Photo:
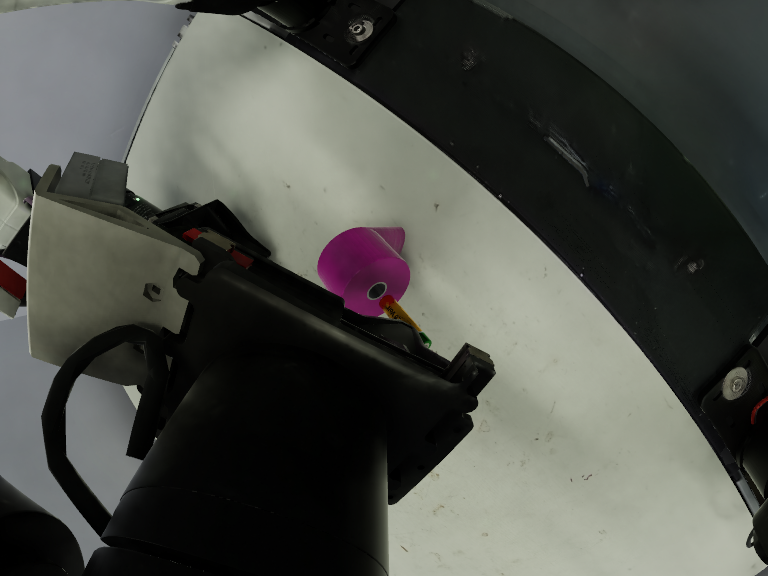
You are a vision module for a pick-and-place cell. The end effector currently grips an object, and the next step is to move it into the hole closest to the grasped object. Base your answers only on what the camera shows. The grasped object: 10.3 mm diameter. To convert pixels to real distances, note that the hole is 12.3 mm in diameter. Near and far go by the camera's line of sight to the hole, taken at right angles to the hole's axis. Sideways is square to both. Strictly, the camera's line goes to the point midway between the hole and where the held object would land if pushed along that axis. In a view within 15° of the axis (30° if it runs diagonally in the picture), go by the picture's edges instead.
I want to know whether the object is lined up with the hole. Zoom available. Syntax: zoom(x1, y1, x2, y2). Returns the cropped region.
zoom(330, 240, 430, 340)
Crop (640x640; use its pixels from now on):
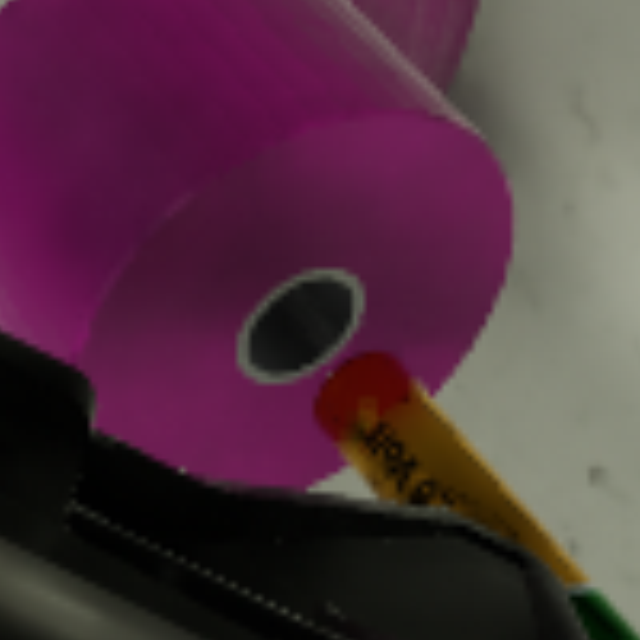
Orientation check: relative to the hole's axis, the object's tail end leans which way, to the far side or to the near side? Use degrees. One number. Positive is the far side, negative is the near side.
-3
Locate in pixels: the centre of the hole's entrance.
(301, 327)
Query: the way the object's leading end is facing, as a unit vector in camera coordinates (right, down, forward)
[-0.50, -0.58, 0.64]
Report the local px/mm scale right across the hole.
10.0
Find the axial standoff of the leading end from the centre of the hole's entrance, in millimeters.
10.2 mm
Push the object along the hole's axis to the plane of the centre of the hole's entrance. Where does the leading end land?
(303, 324)
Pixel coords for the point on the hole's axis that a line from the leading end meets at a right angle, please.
(353, 392)
